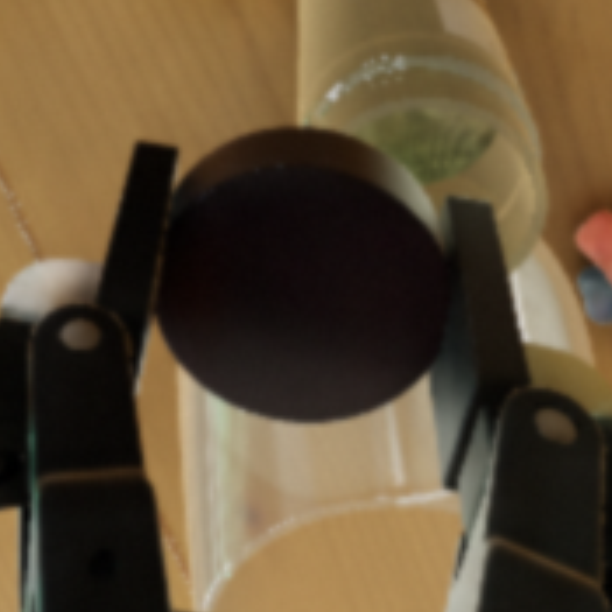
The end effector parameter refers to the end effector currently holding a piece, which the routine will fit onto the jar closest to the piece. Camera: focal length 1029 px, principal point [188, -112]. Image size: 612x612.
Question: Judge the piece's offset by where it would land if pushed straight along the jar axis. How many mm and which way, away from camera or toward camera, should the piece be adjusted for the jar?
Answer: 1.1 mm toward the camera.
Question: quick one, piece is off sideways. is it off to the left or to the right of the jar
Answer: to the left
